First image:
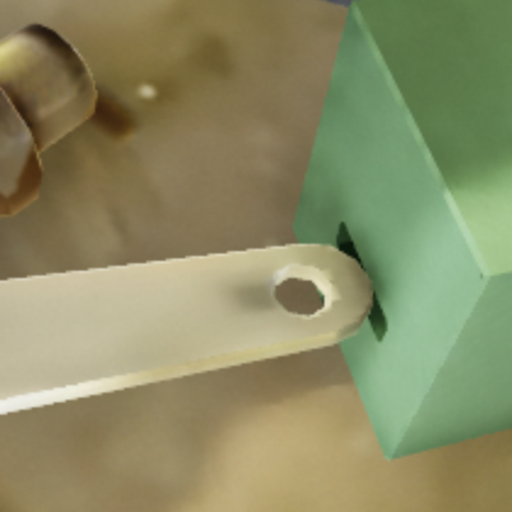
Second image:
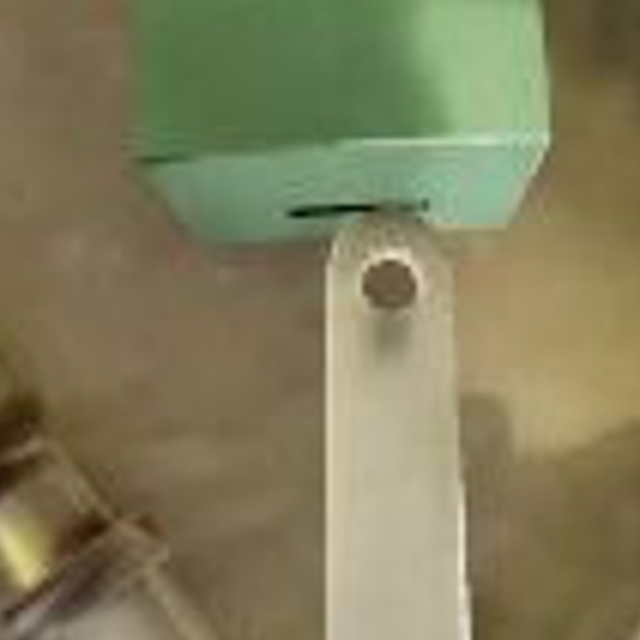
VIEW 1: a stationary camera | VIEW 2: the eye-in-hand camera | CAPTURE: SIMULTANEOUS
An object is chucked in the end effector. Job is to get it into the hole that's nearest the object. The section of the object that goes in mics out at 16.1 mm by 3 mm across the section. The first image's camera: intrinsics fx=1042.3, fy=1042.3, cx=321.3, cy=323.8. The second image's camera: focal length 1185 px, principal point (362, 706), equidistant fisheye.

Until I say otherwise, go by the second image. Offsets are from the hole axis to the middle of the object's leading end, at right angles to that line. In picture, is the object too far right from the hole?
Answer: Yes

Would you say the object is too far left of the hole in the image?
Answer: No

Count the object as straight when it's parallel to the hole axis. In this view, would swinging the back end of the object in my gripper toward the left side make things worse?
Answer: Yes

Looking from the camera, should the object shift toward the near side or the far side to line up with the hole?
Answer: Far side

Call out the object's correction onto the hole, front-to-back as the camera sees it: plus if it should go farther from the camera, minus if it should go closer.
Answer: +4.4 mm

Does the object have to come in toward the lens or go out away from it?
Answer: out
